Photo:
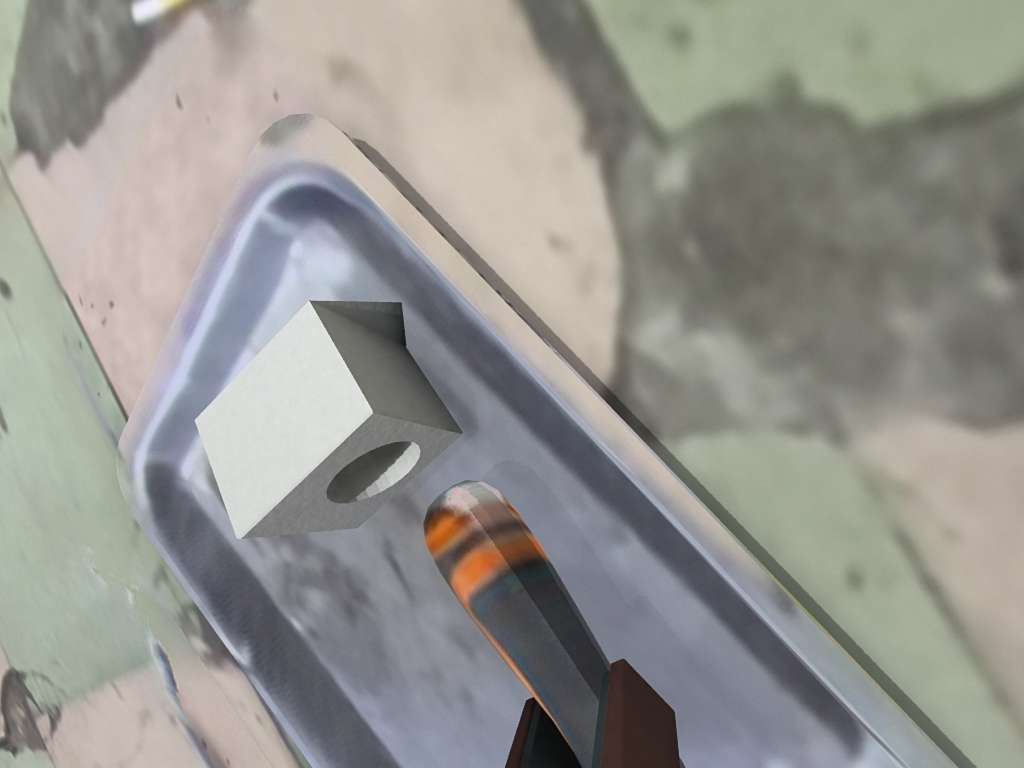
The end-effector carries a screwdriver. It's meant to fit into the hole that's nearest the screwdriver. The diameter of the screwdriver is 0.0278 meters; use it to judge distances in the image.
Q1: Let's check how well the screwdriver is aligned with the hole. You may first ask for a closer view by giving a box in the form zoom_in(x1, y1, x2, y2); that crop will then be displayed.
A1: zoom_in(60, 168, 660, 768)
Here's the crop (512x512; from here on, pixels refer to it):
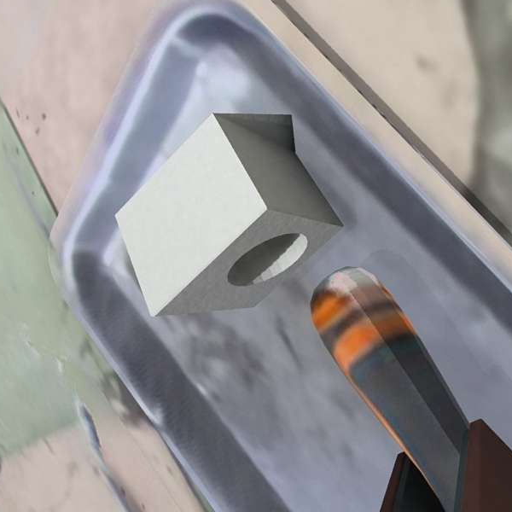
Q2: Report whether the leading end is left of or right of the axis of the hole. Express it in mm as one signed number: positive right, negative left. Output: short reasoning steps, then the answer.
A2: Leading end at (328, 275), hole at (269, 260)
Gap along the axis ≈ 16.4 mm
Pushed straight in, it lands at (306, 239)
Its miss has a component of 42.6 px right
Scale that way ≈ 2.87 px/mm
Offset = 42.6 / 2.87 = 14.8 mm
So: 14.8
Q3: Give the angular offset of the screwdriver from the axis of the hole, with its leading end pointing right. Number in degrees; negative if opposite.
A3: -4
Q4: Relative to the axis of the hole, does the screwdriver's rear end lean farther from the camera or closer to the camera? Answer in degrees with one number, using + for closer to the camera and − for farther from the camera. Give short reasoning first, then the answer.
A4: If it were straight, the screwdriver would be seen about 71° from end-on
It's seen about 86° from end-on
Its rear end leans 86 - 71 = 15° farther from the camera, so its leading end points closer to the camera
So: -15
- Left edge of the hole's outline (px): (229, 283)
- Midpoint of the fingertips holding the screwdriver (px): (456, 467)
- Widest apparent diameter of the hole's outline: 90 px
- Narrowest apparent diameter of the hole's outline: 35 px
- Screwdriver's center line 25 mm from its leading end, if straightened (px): (366, 338)
